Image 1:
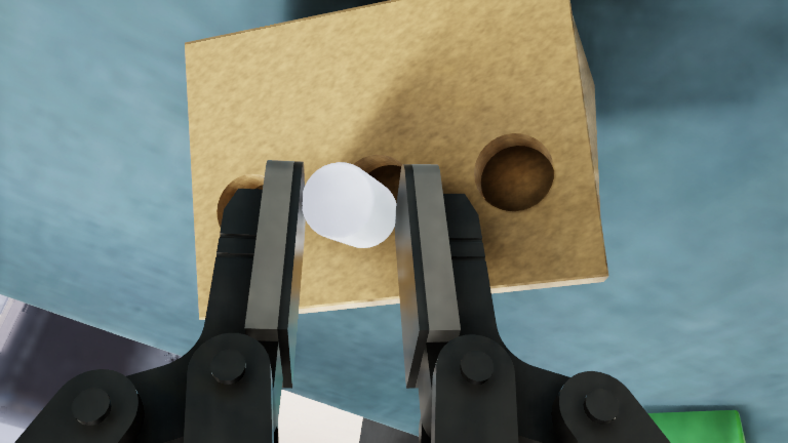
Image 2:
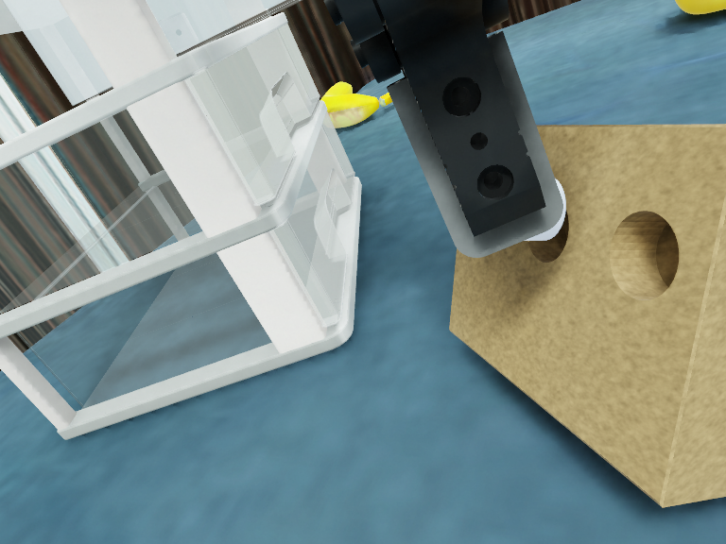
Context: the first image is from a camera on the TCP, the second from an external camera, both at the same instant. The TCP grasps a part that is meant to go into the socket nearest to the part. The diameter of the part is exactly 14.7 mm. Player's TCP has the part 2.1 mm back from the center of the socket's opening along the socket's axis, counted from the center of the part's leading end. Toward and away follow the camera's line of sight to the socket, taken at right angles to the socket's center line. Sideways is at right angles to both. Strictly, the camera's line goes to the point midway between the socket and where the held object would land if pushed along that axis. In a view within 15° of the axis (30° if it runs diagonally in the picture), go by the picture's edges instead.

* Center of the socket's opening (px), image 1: [376, 191]
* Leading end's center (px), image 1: [364, 214]
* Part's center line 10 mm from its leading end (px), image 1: [351, 207]
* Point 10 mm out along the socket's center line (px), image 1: [362, 183]
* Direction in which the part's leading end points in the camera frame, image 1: [0.24, 0.13, 0.96]
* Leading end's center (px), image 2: [547, 208]
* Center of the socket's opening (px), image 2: [546, 227]
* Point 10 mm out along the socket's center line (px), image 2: [508, 227]
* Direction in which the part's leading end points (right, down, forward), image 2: [0.96, -0.03, 0.27]
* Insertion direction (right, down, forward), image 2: [0.96, -0.02, 0.28]
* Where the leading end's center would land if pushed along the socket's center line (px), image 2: [555, 208]
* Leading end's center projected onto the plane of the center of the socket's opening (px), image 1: [367, 215]
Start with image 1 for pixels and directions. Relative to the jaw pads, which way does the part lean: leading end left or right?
Right
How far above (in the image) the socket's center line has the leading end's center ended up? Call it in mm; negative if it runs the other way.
-5.4
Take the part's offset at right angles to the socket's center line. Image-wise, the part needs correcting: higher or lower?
Higher
